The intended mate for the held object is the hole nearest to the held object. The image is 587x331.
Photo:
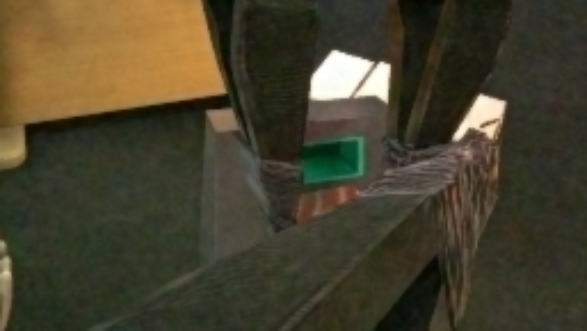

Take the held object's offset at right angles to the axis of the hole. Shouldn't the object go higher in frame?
Yes
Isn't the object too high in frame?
No
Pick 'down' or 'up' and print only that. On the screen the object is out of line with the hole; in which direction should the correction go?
up
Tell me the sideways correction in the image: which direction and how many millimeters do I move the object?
Right, 3 mm
